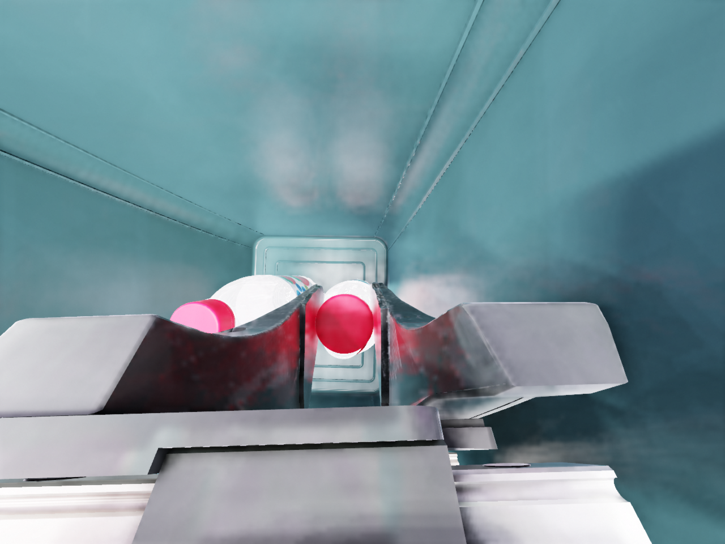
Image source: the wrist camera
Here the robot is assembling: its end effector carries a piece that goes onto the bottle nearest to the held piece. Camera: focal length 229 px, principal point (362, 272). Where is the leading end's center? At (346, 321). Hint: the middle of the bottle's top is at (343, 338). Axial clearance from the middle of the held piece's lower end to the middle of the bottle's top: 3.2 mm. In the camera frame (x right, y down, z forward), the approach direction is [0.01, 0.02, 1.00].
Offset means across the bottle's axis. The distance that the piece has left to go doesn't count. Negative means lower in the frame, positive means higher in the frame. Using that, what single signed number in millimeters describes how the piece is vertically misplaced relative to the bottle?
+11 mm

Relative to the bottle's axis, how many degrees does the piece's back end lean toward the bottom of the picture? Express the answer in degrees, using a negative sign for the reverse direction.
-5.2
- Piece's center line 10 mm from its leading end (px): (344, 323)
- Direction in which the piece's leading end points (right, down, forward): [0.02, 0.12, 0.99]
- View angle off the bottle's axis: 15.7°
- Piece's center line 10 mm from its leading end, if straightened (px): (344, 324)
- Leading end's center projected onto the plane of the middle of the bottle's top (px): (346, 320)
